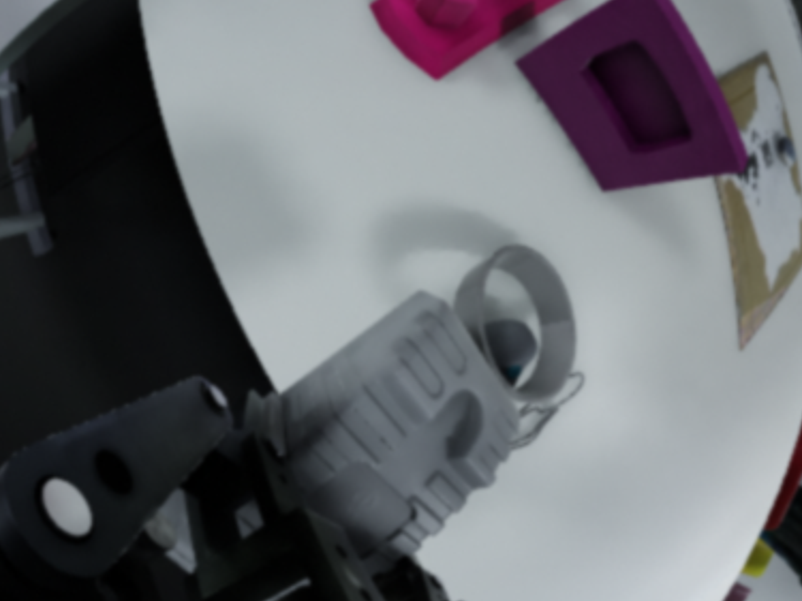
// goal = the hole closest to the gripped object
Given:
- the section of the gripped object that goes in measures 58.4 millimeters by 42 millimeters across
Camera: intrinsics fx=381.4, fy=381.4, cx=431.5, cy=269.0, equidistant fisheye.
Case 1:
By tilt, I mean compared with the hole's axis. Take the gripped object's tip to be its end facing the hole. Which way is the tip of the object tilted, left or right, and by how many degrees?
Right, 8 degrees

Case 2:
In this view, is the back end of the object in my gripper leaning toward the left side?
Yes

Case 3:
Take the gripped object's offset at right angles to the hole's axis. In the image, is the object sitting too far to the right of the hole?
Yes

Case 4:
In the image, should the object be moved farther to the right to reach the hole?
No

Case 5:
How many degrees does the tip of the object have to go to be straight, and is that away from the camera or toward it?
2°, toward the camera

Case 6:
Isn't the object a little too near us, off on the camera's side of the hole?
No

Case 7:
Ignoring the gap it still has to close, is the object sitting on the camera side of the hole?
No
